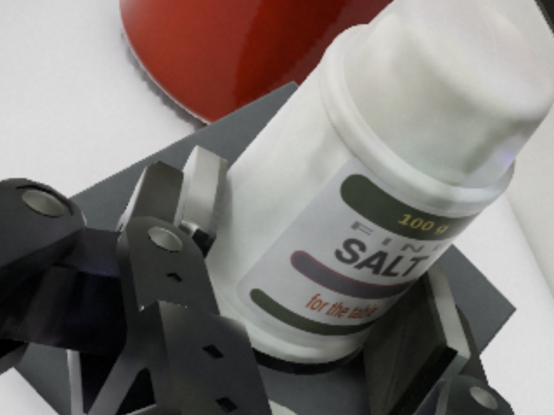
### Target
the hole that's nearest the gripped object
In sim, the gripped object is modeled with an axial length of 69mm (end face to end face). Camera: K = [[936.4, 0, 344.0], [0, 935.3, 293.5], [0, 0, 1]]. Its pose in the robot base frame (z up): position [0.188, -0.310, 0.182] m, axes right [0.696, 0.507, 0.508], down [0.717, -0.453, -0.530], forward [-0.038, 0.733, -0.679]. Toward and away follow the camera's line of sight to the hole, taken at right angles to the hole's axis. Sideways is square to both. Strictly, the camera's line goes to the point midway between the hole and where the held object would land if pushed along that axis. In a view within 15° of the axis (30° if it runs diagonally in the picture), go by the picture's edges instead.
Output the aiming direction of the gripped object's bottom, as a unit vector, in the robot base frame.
[-0.01, 0.01, -1.00]

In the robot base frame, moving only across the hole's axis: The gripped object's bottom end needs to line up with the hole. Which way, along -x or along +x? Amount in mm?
+x, 0.6 mm

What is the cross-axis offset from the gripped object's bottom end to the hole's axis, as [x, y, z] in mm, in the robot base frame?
[0.6, 0.0, 0.0]

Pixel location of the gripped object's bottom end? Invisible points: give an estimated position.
(282, 269)

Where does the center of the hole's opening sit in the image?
(279, 277)

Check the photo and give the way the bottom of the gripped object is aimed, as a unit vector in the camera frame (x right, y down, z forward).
[-0.51, 0.52, 0.68]

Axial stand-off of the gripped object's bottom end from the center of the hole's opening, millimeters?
2.4 mm

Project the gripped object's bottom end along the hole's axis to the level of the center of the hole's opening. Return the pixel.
(276, 275)
